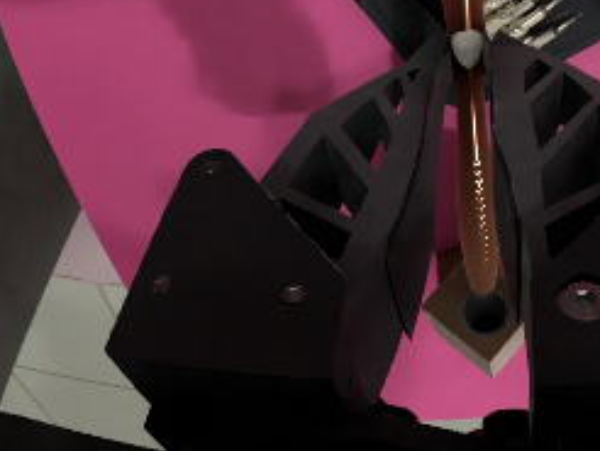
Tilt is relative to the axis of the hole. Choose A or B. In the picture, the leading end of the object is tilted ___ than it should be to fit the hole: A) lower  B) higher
A
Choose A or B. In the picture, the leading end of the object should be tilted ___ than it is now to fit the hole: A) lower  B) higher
B
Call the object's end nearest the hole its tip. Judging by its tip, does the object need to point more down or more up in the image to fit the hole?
up
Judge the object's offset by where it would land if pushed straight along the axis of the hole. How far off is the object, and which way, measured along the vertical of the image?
4.7 mm toward the top
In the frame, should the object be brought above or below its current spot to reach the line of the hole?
Below
